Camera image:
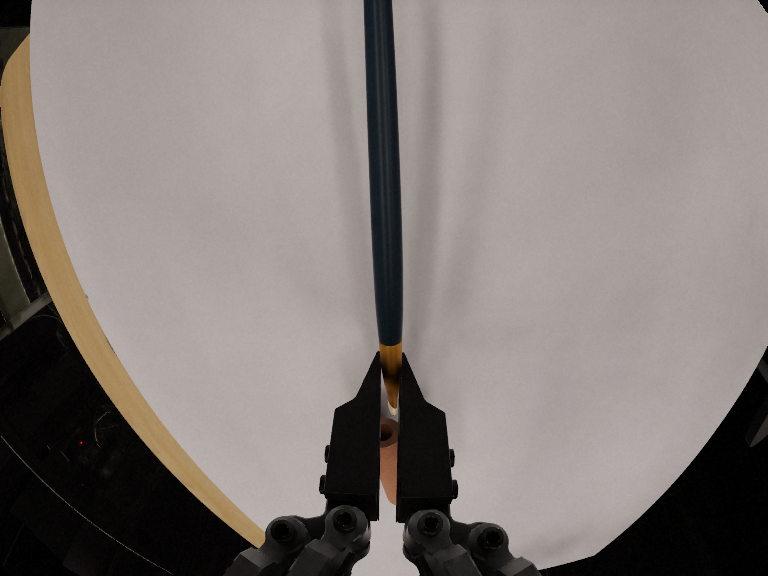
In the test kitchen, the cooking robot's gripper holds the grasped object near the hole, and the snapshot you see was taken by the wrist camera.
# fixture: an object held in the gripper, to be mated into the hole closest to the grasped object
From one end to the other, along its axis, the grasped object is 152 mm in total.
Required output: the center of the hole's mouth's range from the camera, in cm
13.5 cm
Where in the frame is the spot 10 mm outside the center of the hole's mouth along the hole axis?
(378, 417)
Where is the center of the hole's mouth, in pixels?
(382, 432)
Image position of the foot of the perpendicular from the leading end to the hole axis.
(381, 428)
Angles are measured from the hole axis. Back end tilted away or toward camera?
toward
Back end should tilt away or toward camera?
away
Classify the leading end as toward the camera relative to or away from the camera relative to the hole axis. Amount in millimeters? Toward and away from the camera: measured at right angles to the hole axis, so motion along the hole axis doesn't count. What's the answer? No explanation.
Away, 6.7 mm
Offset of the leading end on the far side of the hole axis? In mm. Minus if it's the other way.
6.7
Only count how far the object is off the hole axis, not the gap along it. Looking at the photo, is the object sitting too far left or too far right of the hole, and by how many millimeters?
Too far right, 5.8 mm
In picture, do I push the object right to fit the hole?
No
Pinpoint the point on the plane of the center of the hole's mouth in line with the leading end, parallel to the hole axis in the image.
(393, 417)
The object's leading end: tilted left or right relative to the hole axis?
Left
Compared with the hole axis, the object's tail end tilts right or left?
Right
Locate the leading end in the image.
(392, 413)
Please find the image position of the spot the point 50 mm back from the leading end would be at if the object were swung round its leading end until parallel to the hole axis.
(369, 312)
